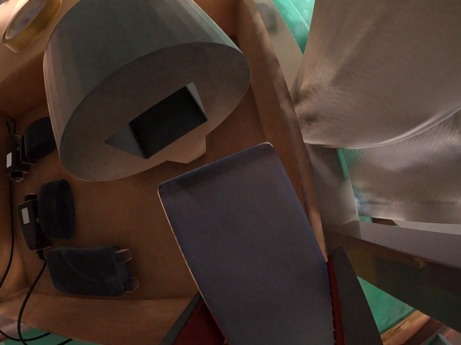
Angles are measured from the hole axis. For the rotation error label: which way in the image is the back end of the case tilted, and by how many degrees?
Left, 8°
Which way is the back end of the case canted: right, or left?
It's canted left.
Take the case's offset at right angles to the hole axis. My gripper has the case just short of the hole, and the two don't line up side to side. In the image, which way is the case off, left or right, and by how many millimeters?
Right, 9 mm
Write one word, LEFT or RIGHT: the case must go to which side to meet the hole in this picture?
LEFT
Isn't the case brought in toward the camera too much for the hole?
Yes
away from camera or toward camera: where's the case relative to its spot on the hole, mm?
toward camera, 5 mm
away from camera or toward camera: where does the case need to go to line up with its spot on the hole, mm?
away from camera, 5 mm
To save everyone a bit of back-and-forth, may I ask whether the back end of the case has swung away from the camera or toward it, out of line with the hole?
Toward
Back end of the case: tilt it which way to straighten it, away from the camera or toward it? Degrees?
Away from the camera, 4°
